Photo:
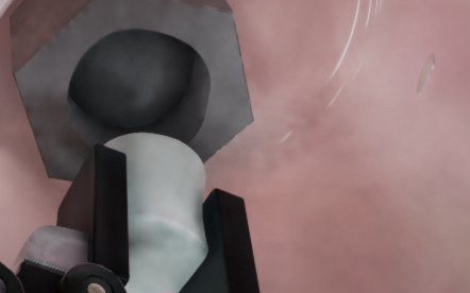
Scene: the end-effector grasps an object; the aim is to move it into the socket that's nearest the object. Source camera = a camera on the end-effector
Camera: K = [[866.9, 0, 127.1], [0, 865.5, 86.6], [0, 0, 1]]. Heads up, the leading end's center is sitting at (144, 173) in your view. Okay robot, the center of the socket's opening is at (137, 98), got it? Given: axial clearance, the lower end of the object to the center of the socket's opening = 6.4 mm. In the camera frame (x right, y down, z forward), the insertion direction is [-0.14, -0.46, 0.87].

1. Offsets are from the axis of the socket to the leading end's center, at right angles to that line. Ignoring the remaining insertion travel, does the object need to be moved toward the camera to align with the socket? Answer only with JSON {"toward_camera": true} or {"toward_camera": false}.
{"toward_camera": true}
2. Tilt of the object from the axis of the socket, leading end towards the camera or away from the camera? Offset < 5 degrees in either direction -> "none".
towards
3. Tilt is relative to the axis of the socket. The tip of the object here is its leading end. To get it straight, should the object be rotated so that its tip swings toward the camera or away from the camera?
Away from the camera
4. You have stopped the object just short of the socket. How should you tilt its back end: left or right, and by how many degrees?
Right, 11.9°
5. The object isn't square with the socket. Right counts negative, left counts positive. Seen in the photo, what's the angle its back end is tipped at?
11.9°
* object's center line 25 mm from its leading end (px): (142, 255)
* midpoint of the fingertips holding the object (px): (151, 200)
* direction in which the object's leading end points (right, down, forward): [0.03, -0.62, 0.78]
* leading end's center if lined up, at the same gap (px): (142, 112)
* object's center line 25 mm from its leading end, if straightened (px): (162, 238)
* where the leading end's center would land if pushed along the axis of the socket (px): (140, 158)
